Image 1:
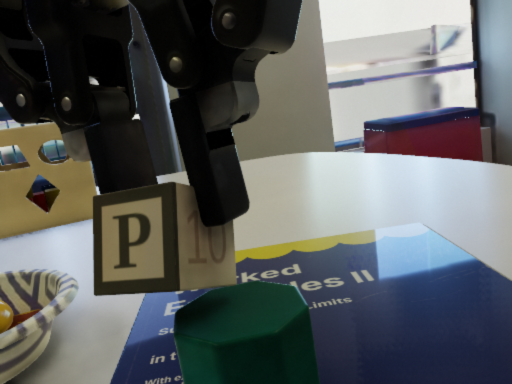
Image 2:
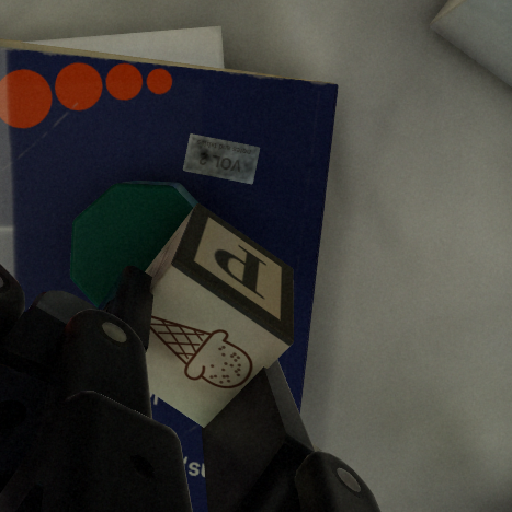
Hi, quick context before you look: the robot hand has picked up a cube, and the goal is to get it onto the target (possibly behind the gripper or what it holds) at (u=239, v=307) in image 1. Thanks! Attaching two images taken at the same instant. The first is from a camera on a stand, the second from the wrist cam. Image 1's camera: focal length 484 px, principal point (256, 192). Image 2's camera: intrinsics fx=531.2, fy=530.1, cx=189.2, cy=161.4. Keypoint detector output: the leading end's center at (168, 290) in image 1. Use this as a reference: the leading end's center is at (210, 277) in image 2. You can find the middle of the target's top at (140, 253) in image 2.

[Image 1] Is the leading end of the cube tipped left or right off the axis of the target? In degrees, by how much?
Left, 8°
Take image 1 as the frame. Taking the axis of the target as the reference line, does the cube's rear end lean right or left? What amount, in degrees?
Right, 8°
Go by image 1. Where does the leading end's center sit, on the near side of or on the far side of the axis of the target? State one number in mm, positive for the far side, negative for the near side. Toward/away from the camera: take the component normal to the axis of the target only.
+4.7
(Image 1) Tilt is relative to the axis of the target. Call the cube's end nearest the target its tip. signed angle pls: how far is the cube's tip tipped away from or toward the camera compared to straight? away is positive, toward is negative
-21°
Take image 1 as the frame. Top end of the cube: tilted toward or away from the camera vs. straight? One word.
away
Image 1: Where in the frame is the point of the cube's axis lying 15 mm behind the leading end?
(167, 239)
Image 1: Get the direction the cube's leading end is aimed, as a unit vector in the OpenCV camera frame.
[0.07, 0.98, -0.17]
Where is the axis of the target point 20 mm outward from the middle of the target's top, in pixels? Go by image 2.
(129, 266)
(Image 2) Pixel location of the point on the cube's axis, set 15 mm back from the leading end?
(201, 311)
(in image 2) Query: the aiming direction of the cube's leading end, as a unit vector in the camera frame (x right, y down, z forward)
[0.18, -0.33, 0.93]
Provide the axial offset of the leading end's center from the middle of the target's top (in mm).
7.8 mm
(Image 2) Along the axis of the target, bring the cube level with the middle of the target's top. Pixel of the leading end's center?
(210, 272)
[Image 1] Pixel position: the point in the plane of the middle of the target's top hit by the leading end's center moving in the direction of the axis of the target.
(173, 314)
